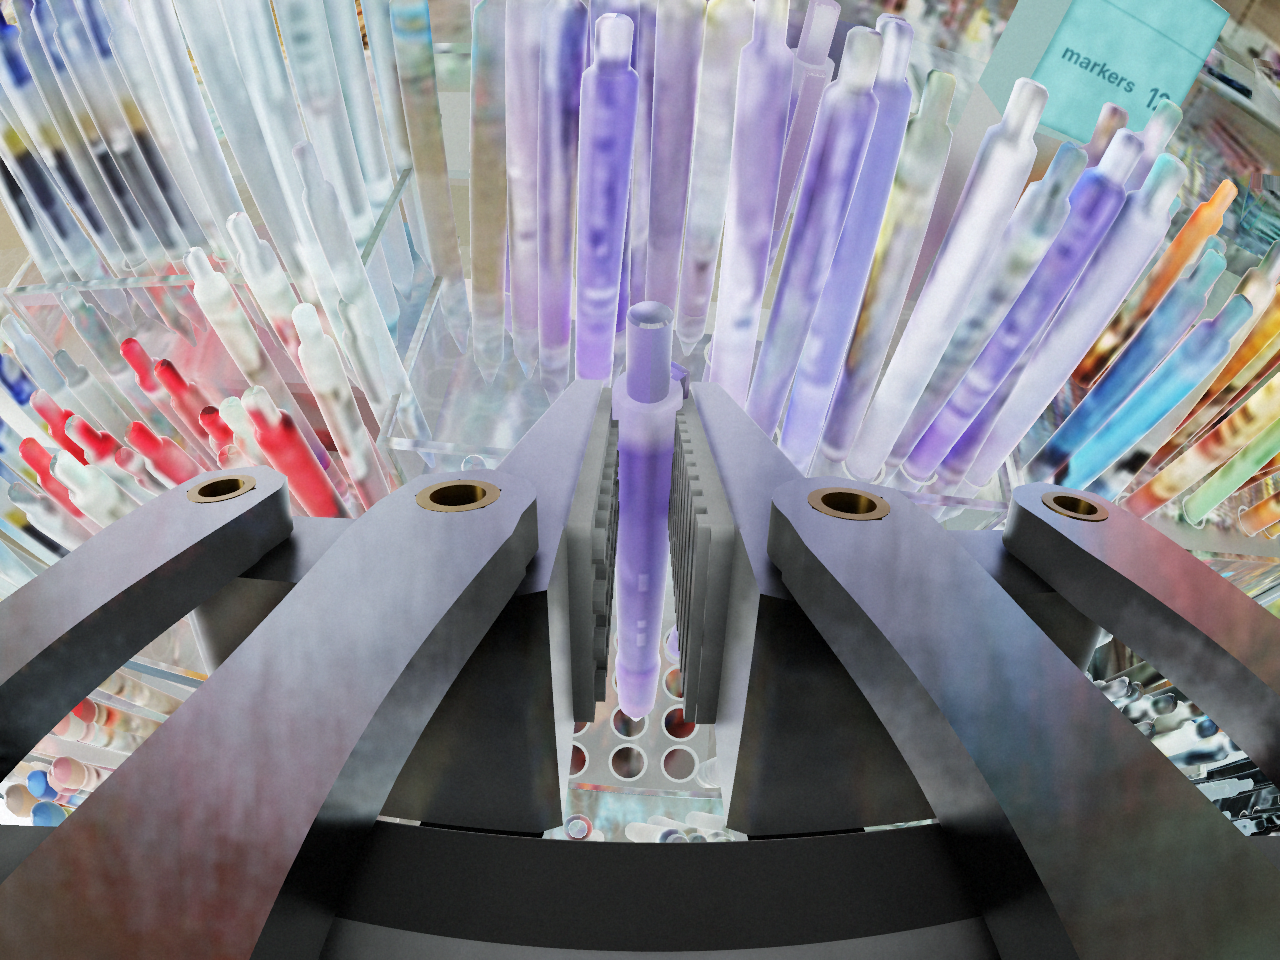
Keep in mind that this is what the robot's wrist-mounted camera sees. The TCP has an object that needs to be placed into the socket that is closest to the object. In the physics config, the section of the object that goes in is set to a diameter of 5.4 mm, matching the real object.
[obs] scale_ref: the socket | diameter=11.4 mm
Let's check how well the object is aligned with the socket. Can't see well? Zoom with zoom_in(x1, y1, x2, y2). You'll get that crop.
zoom_in(570, 670, 680, 780)
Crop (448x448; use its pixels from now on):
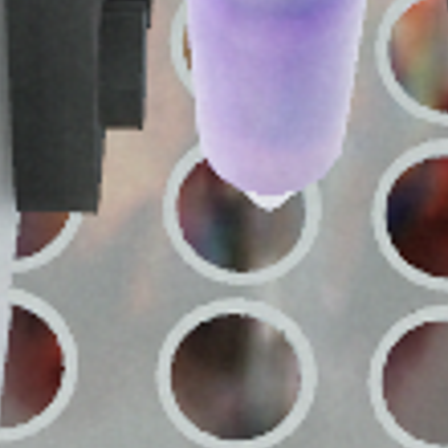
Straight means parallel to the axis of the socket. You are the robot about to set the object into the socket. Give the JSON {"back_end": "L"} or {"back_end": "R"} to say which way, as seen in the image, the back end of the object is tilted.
{"back_end": "L"}
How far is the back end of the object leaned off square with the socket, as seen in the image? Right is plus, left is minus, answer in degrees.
-3°
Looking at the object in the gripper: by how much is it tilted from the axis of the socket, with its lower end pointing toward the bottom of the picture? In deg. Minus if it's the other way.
13
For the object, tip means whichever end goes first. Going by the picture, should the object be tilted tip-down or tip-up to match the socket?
tip-up
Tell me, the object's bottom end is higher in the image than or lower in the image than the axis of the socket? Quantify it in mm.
3.2 mm lower
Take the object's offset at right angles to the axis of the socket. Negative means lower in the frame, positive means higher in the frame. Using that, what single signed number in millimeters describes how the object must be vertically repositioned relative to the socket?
+3.2 mm
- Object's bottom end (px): (268, 201)
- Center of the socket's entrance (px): (242, 207)
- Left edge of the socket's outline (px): (175, 206)
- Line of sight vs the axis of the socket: 8°
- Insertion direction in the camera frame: [-0.08, 0.46, 0.88]
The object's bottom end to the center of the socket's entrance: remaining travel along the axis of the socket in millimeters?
Can't tell exactly when looking along the axis: about 19 to 44 mm. A side view would settle it.
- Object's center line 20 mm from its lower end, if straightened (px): (289, 167)
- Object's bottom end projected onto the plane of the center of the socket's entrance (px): (242, 244)
